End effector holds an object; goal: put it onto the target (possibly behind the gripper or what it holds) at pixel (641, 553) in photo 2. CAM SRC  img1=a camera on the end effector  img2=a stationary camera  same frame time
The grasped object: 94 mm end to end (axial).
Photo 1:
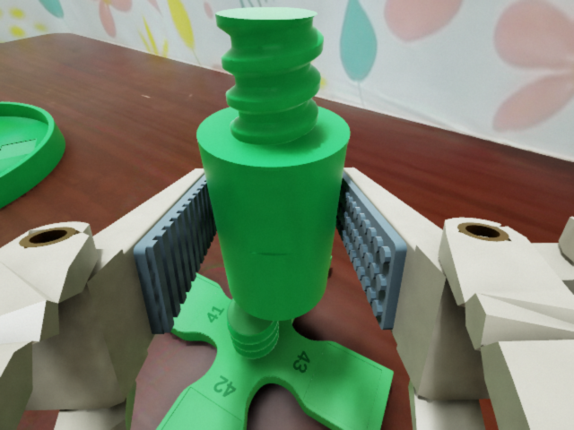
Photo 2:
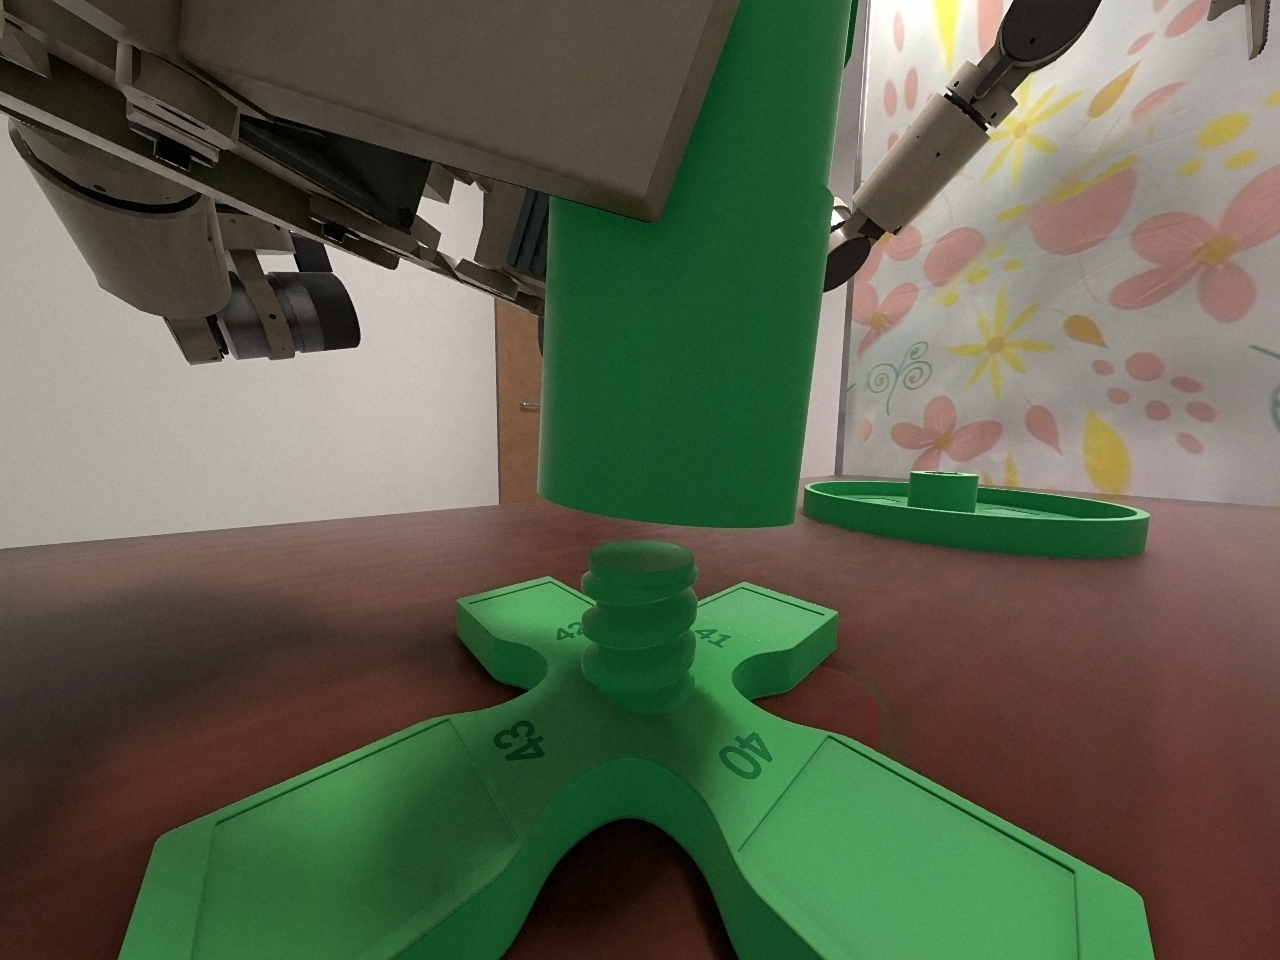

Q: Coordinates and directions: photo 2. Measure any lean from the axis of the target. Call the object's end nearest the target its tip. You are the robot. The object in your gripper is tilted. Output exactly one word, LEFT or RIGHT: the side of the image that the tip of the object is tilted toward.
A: LEFT
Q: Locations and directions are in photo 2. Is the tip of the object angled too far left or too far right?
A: Too far left
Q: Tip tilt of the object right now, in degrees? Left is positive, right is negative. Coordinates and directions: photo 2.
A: +3°
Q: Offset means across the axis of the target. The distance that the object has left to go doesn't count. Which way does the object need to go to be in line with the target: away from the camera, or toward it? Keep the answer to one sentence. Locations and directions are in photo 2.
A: It needs to go away from the camera.
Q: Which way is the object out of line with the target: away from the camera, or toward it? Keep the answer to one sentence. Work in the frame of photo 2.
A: It is out of line toward the camera.
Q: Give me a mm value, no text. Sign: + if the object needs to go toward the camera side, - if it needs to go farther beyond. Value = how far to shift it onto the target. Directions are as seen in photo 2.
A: -14
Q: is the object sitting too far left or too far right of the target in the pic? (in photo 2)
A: too far right
